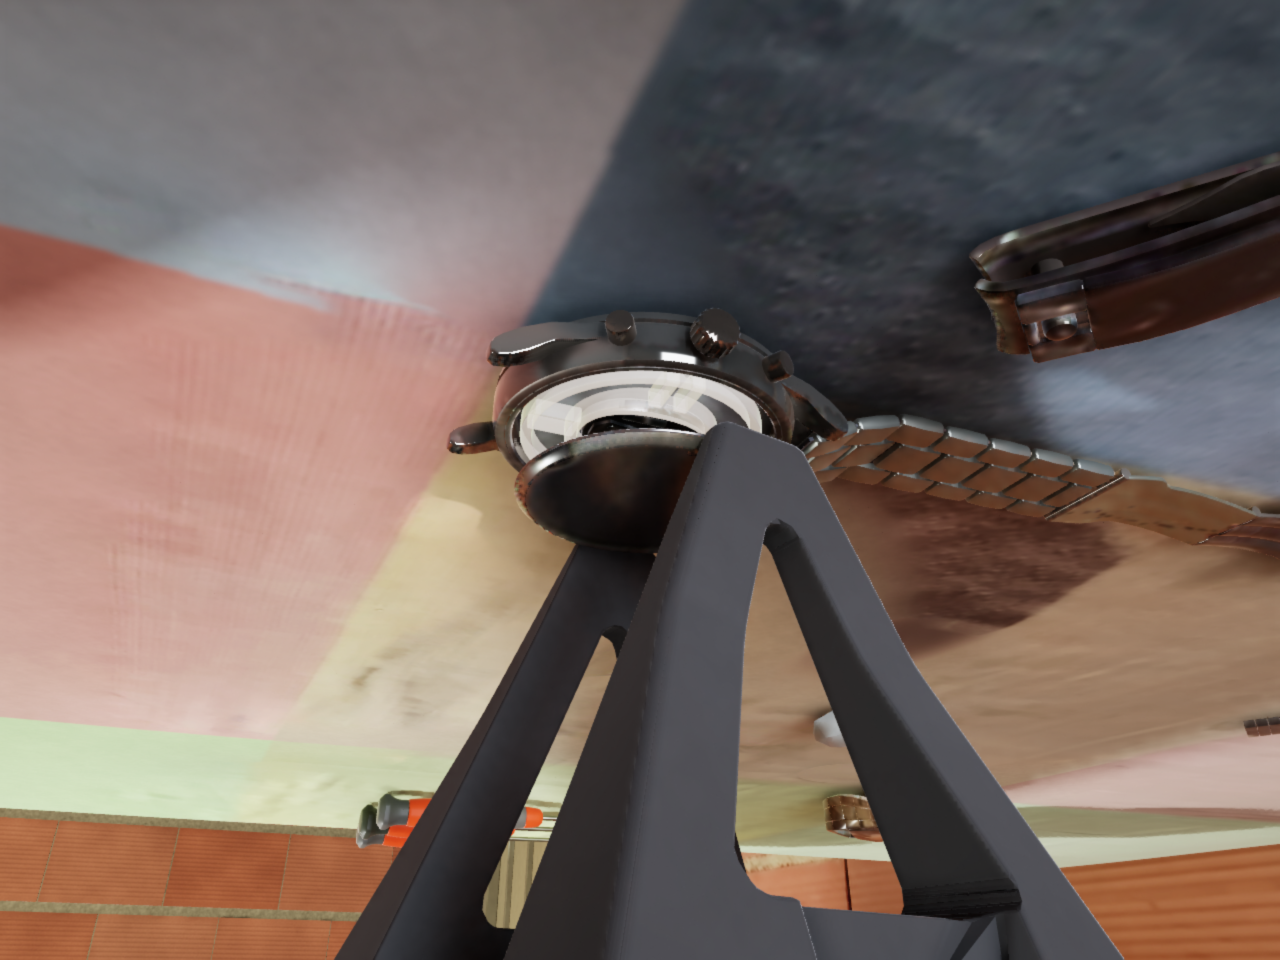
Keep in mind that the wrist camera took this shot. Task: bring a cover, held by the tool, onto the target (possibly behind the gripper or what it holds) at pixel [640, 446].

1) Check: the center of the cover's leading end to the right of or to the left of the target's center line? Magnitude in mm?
1.0 mm right
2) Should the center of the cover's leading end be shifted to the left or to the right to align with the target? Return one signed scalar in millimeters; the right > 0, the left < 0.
-1.0
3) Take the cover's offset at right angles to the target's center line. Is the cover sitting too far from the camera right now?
Yes
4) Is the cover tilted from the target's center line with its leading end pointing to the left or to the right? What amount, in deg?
1° left
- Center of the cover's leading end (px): [646, 490]
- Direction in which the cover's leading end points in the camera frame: [0.00, -0.89, 0.46]
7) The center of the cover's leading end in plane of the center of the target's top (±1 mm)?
No
